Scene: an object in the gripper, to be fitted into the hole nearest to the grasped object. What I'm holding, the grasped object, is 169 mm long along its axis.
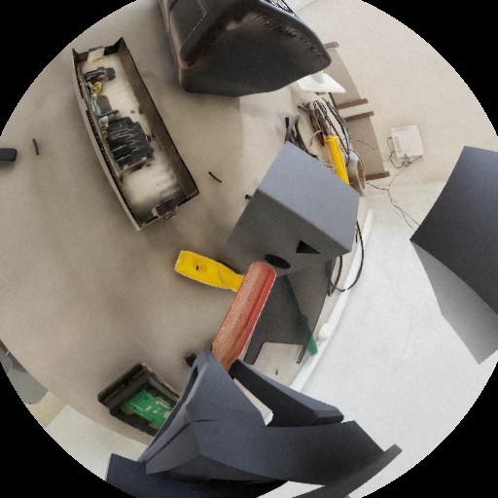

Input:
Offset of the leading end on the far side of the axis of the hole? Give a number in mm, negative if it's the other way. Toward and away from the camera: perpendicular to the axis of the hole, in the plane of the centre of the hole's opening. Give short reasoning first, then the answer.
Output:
Leading end at (265, 264), hole at (276, 262)
Gap along the axis ≈ 5.8 mm
Pushed straight in, it lands at (269, 256)
Its miss has a component of 1.5 px closer to the camera
Scale that way ≈ 0.56 px/mm
Offset = 1.5 / 0.56 = 2.7 mm
So: -2.7
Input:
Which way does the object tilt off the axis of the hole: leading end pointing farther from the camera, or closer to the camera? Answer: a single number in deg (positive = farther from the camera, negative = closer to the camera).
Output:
0
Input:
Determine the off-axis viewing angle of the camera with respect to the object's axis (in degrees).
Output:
70
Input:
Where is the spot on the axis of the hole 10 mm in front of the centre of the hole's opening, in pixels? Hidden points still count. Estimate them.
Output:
(271, 275)
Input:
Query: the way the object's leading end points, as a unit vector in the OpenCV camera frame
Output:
[0.41, -0.83, 0.37]
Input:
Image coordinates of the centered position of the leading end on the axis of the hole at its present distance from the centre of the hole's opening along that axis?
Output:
(273, 269)
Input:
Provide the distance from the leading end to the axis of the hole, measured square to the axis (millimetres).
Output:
6.6
